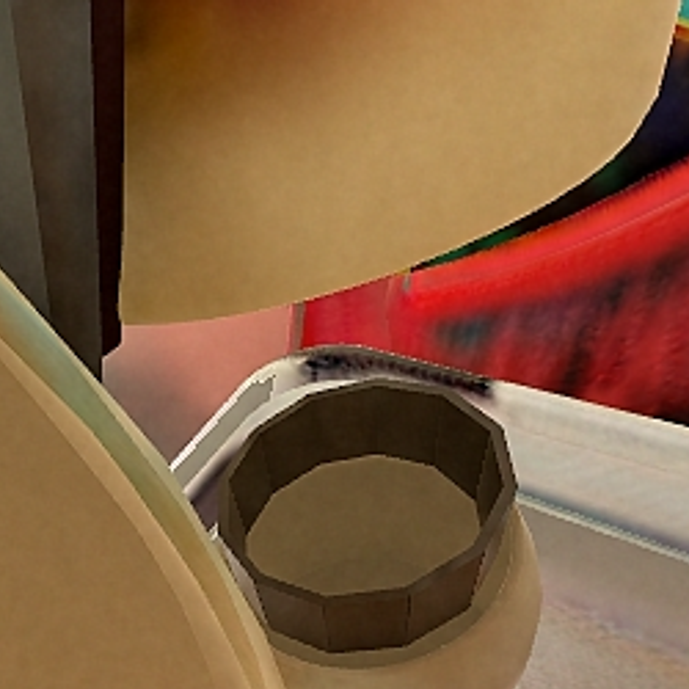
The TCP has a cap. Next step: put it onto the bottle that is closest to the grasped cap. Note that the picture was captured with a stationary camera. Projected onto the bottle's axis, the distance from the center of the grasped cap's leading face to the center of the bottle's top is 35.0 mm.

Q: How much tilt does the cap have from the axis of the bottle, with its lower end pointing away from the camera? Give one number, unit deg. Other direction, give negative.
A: -13
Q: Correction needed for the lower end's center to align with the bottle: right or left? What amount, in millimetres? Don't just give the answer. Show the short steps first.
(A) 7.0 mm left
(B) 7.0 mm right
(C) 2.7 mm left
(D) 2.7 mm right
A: Lower end at [302, 195], bottle at [353, 482]
Gap along the axis ≈ 35.0 mm
Pushed straight on, it lands at [331, 495]
Its miss has a component of 22.4 px left
Scale that way ≈ 8.21 px/mm
Offset = 22.4 / 8.21 = 2.7 mm
Final answer: D
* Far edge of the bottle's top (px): [345, 383]
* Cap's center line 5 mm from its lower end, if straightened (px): [295, 116]
